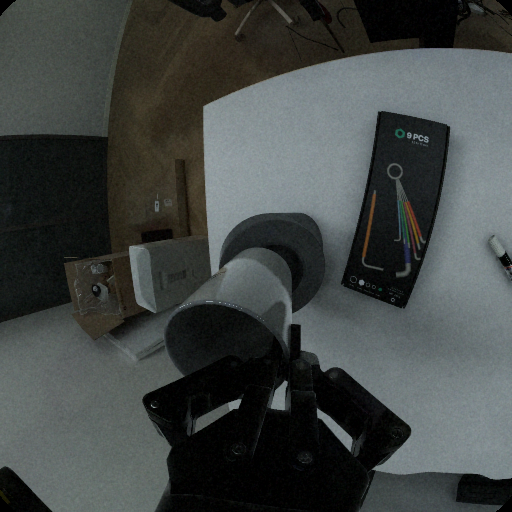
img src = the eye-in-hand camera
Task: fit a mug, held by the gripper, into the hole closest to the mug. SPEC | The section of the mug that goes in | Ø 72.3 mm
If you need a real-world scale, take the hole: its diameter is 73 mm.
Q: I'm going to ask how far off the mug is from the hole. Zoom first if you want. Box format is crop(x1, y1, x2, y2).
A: crop(170, 210, 380, 420)
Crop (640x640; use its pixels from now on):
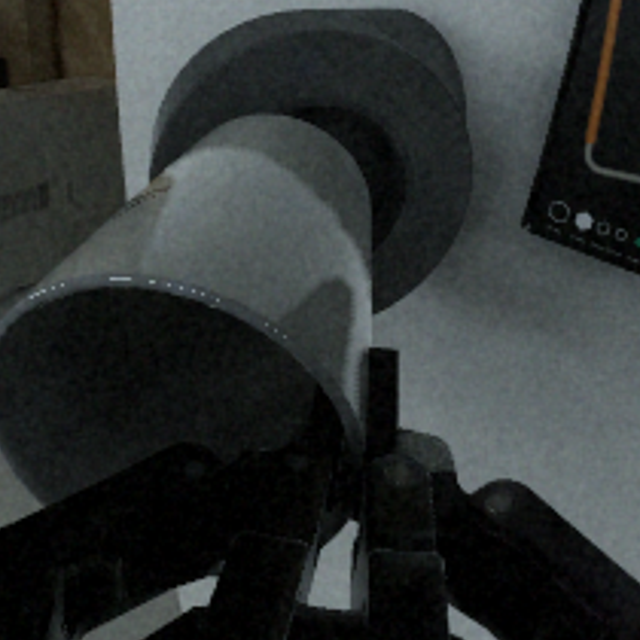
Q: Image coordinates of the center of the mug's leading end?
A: (271, 208)
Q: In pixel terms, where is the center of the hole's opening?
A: (317, 195)
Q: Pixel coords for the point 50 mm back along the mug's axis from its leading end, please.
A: (240, 277)
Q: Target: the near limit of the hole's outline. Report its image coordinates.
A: (287, 112)
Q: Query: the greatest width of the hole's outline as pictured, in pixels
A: 186 px
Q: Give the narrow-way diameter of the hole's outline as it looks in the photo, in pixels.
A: 165 px
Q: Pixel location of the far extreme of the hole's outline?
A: (343, 268)
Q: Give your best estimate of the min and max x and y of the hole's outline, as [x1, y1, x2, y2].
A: [223, 106, 406, 274]
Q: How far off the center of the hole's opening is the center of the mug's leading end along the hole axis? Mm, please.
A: Unclear at this size: roughly 3 to 33 mm. A closer look would help.
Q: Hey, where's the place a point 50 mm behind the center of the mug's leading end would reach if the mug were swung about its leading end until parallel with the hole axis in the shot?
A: (294, 282)
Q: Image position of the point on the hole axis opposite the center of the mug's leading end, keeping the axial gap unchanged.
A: (329, 223)
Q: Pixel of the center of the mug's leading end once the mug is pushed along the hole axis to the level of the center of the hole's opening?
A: (263, 180)
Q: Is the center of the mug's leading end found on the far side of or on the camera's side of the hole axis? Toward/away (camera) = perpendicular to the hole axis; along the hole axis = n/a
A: Camera's side
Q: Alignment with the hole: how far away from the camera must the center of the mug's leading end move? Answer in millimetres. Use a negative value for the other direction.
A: 14
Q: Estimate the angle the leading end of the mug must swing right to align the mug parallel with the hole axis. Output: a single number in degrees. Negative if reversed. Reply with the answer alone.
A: -16
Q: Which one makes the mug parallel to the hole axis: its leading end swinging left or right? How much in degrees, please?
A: Left, 16°
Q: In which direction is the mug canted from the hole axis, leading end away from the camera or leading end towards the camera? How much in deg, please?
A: Away, 8°
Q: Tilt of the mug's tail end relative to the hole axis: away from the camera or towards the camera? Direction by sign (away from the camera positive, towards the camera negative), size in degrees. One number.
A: -8
